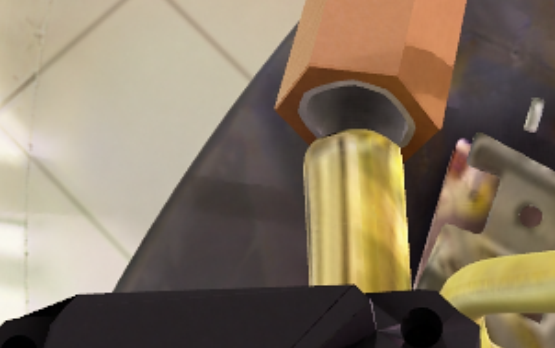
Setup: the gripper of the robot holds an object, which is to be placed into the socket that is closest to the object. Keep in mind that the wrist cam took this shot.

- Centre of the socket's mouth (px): [356, 119]
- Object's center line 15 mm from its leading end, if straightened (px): [334, 201]
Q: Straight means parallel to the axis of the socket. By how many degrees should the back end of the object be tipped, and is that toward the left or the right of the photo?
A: 16.4°, toward the left.
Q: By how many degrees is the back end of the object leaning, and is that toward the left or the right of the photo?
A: 16.4°, toward the right.
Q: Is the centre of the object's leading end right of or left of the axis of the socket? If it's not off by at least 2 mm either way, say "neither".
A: neither
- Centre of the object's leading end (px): [350, 135]
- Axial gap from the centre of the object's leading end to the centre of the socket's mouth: 3.9 mm
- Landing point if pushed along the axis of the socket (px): [354, 118]
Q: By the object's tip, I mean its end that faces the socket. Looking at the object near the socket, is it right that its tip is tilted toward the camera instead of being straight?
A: Yes
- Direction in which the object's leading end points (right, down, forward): [-0.05, -0.98, 0.18]
